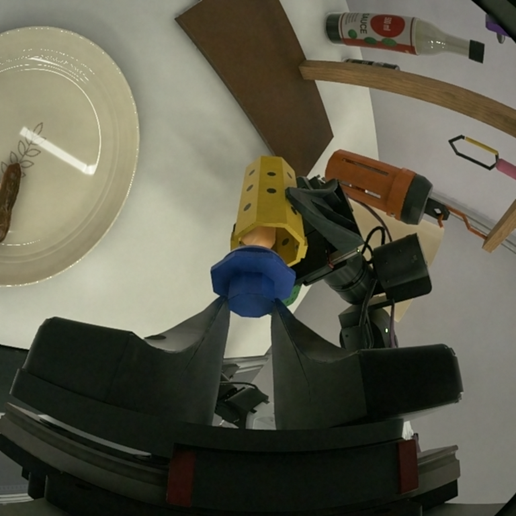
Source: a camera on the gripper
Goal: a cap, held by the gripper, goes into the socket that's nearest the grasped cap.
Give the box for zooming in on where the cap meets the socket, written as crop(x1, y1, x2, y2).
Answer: crop(190, 210, 370, 390)
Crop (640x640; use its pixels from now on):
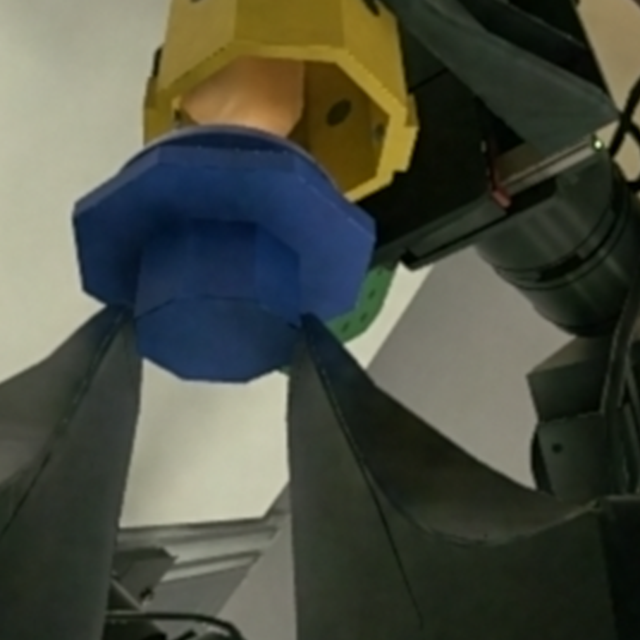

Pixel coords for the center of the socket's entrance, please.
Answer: (277, 140)

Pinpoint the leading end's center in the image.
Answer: (225, 196)

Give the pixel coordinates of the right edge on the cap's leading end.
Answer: (332, 201)

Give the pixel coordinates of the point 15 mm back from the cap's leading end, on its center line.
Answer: (220, 268)

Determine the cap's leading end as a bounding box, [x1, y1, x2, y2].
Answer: [119, 119, 332, 261]

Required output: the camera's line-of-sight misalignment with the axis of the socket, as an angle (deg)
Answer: 45

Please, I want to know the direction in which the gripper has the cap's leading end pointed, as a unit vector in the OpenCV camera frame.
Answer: [0.04, -0.73, 0.68]

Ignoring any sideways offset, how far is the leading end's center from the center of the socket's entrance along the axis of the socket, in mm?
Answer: 19.6 mm

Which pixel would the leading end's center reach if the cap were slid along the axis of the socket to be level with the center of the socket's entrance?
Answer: (231, 116)

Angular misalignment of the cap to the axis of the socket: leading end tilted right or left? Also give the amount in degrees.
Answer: 0°

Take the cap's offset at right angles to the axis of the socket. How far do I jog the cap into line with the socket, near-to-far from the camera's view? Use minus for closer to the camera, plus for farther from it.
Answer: +5.5 mm

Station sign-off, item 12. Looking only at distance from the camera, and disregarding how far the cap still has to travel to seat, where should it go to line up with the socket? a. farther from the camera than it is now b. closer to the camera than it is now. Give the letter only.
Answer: a

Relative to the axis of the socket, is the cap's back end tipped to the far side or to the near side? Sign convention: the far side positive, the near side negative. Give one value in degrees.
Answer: 0
